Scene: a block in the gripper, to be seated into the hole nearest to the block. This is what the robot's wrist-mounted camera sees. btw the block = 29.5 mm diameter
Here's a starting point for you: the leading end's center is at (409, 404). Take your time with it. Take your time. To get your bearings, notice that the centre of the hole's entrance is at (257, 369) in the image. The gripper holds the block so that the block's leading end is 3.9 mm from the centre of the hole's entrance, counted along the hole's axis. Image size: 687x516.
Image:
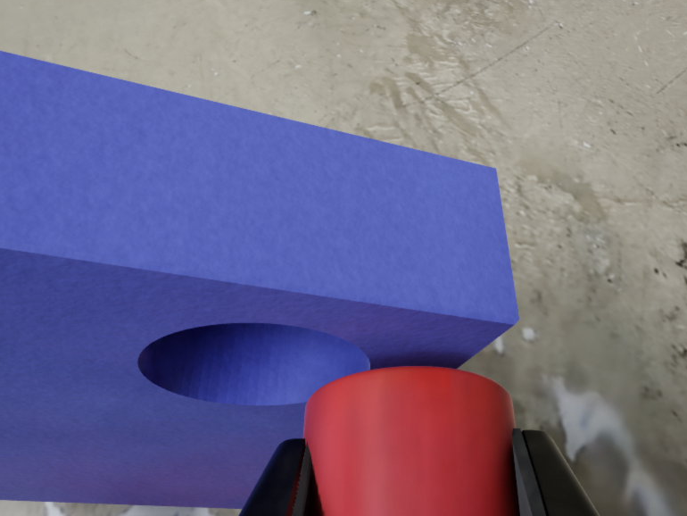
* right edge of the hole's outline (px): (370, 368)
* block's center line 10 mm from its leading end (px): (411, 482)
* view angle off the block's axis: 71°
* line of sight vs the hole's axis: 71°
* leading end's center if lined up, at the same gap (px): (253, 398)
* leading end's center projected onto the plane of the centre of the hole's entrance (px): (408, 376)
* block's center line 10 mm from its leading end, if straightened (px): (412, 483)
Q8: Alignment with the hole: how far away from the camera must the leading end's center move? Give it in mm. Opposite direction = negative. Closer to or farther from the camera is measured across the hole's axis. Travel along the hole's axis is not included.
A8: -3
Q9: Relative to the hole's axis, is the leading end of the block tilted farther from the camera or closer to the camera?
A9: farther
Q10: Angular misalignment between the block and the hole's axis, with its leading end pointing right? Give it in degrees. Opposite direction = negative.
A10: 1
